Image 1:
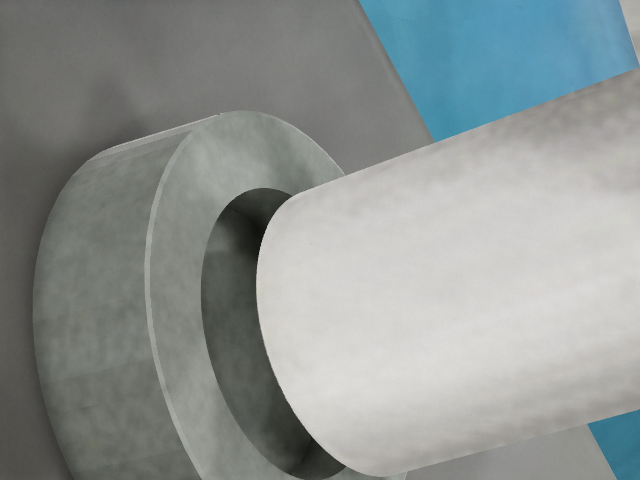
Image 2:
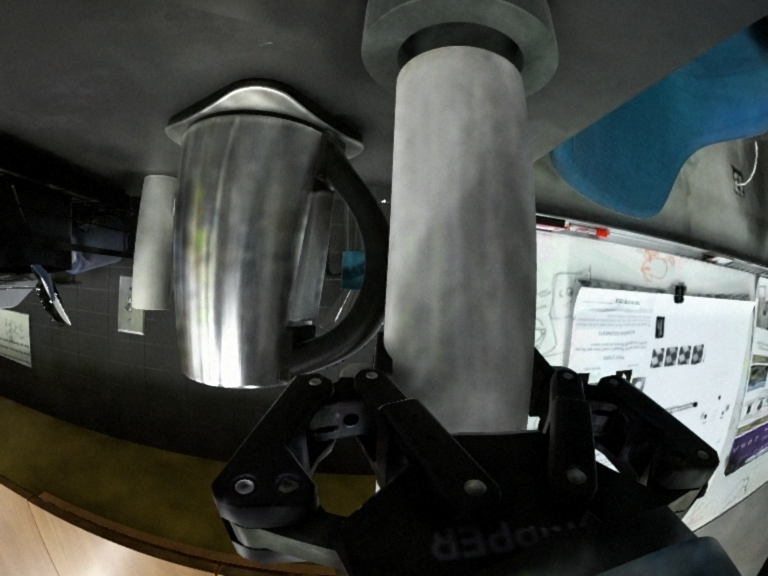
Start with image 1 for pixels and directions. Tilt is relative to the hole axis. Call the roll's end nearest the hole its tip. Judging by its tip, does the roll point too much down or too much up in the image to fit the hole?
down

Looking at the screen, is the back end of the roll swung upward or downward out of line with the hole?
upward

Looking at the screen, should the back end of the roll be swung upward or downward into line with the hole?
downward

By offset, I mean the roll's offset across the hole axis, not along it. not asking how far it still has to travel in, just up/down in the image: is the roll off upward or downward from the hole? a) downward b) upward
a

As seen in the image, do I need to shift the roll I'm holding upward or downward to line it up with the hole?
upward

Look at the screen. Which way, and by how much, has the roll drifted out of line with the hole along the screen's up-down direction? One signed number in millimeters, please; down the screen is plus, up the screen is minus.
+3 mm

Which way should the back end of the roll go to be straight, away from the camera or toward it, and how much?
Away from the camera, 2 degrees.

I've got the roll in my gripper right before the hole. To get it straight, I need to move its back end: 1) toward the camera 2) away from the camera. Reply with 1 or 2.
2

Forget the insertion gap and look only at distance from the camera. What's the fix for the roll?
Move it toward the camera.

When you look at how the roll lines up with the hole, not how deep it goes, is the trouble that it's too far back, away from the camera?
Yes
